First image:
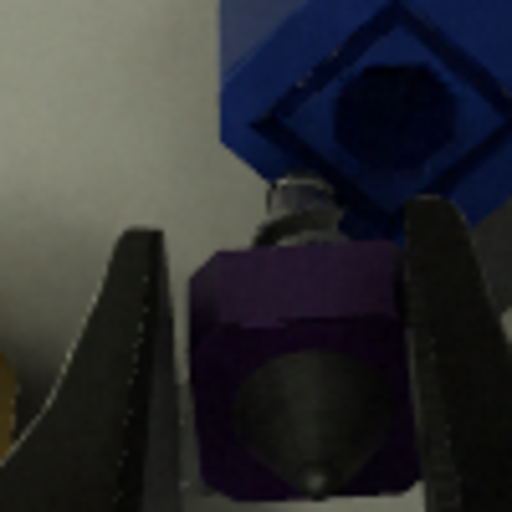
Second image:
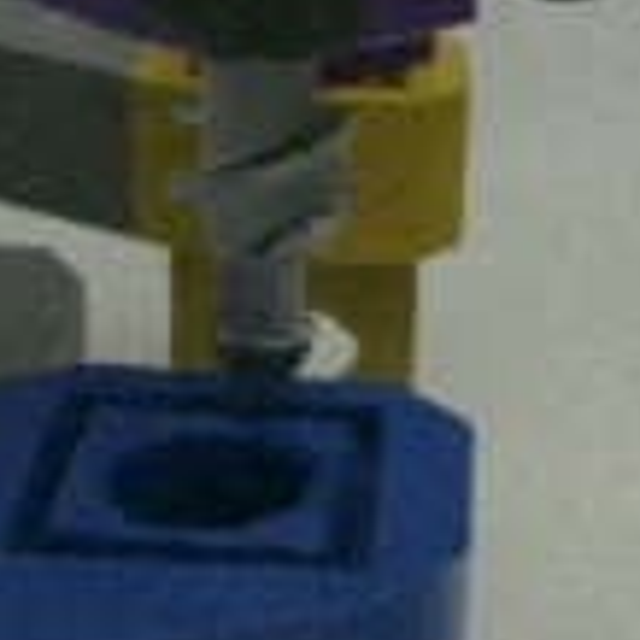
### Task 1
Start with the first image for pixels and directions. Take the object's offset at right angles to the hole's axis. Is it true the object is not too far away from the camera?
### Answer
No
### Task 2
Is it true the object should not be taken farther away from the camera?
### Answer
Yes
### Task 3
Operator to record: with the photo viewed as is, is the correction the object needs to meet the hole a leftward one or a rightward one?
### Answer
Rightward
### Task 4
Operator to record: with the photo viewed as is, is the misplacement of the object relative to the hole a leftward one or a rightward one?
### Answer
Leftward
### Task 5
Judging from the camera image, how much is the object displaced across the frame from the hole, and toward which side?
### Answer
10.2 mm toward the left
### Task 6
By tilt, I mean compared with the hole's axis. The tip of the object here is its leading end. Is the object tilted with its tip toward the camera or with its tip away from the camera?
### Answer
It's tilted 2° with its tip toward the camera.
